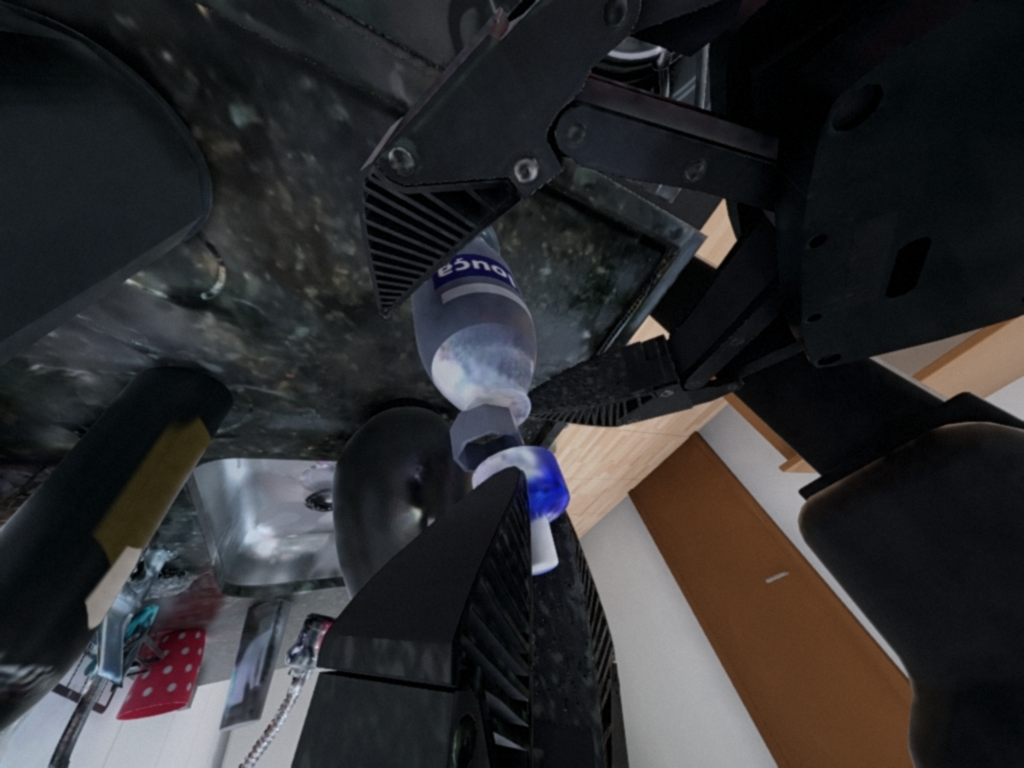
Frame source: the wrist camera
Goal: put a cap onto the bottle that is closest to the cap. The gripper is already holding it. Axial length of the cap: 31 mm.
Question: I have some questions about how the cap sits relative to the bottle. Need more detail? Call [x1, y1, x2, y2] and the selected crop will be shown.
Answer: [390, 370, 600, 580]
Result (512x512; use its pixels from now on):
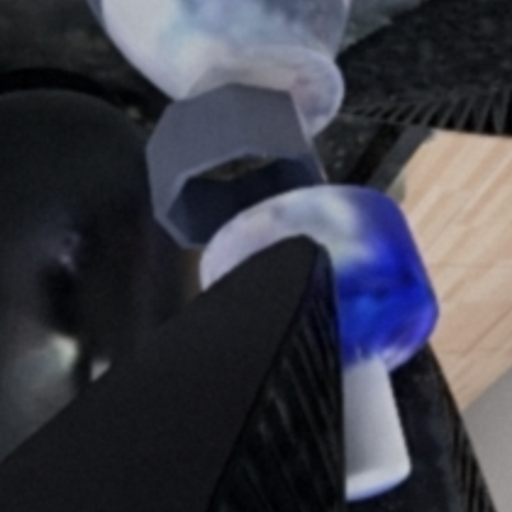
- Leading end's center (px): [304, 248]
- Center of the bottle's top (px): [244, 202]
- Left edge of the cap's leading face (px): [200, 277]
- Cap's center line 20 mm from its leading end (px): [342, 388]
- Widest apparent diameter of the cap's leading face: 213 px
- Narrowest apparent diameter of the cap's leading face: 111 px
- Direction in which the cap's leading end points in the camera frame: [-0.23, -0.66, 0.71]
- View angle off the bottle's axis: 55.9°
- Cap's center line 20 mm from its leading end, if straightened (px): [344, 388]
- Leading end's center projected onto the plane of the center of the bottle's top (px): [295, 217]
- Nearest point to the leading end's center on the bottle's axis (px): [252, 235]
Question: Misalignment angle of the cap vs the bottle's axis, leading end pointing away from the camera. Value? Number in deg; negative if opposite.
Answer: 0.5
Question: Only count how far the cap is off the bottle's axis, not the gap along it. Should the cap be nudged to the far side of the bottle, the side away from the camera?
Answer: No
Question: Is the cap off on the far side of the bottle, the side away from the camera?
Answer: Yes
